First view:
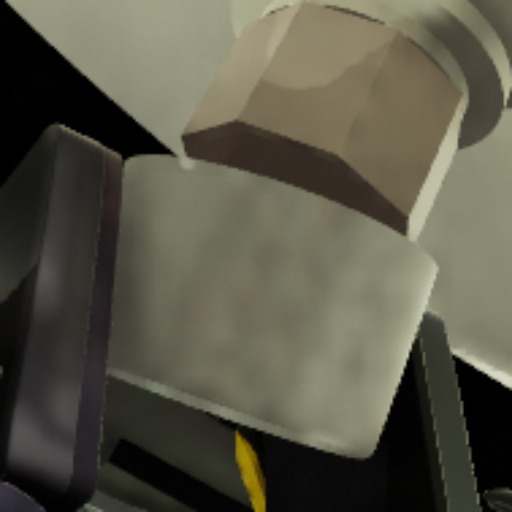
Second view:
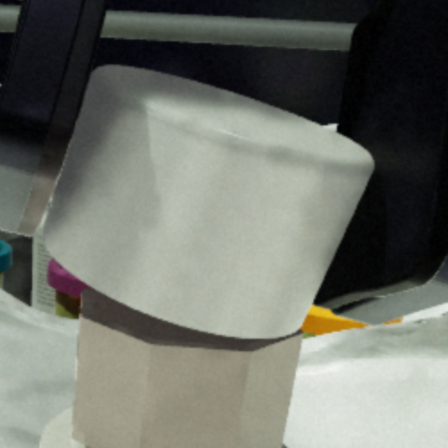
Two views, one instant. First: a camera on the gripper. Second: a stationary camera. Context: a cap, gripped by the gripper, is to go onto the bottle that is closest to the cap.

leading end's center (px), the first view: (278, 223)
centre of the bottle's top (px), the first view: (294, 202)
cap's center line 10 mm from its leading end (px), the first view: (242, 325)
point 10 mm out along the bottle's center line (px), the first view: (249, 290)
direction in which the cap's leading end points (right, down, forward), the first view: [0.35, -0.89, 0.31]
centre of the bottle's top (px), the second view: (186, 308)
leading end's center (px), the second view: (172, 268)
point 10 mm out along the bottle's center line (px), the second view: (198, 218)
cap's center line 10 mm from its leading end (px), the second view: (204, 183)
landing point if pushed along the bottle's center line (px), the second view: (168, 301)
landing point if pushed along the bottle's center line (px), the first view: (296, 188)

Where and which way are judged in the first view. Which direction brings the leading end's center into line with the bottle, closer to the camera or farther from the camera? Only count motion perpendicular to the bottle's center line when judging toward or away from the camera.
farther

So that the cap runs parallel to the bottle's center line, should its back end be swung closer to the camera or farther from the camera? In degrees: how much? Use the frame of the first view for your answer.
12° closer

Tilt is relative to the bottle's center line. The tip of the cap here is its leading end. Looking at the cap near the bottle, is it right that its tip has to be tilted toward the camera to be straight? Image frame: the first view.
No

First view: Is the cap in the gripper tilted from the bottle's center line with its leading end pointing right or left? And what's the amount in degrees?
7° left
